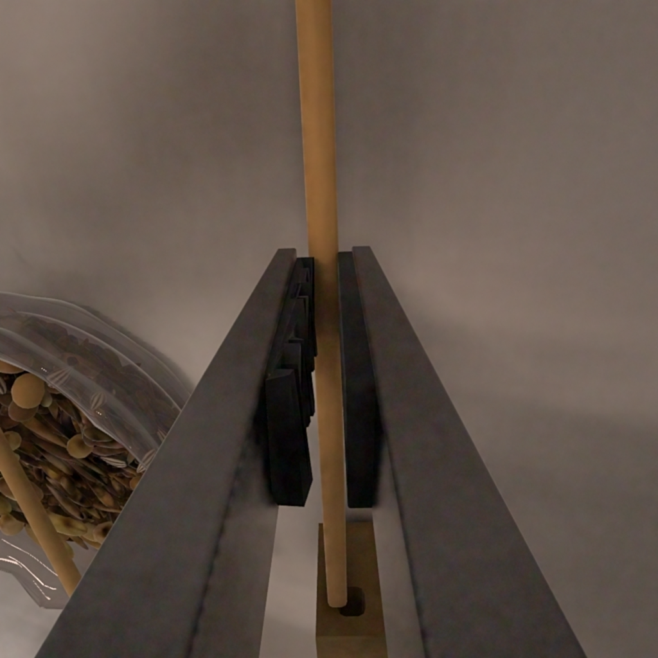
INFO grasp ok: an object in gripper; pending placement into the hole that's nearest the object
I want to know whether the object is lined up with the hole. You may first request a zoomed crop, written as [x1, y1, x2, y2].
[300, 540, 400, 640]
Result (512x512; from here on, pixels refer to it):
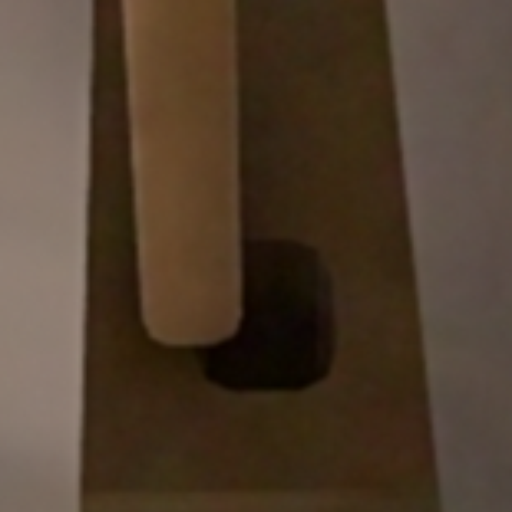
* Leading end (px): (191, 298)
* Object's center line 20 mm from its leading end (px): (185, 133)
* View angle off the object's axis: 27°
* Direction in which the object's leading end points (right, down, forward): [0.03, 0.88, 0.47]
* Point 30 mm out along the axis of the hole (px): (261, 53)
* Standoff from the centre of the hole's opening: 2 mm
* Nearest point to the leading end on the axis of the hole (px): (263, 296)
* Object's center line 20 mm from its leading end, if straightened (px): (185, 129)
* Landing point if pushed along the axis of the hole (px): (192, 315)
